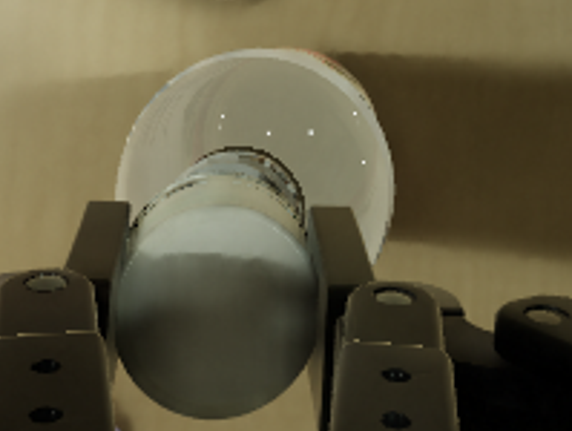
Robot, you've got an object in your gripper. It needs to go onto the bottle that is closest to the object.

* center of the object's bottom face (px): (217, 268)
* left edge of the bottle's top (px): (156, 233)
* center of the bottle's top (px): (226, 233)
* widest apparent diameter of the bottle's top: 145 px
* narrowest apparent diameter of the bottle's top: 137 px
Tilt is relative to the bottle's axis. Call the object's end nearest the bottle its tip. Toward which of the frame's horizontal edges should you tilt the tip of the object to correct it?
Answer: Toward the bottom edge
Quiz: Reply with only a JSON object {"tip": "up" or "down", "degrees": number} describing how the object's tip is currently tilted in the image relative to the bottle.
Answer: {"tip": "up", "degrees": 4}
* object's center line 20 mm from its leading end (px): (217, 306)
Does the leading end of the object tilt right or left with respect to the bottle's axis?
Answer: left
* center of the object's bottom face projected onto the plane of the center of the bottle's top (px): (226, 252)
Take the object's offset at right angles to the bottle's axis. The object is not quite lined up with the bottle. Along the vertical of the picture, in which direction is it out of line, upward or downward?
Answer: Downward
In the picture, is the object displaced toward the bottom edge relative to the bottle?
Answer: Yes
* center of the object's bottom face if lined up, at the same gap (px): (217, 248)
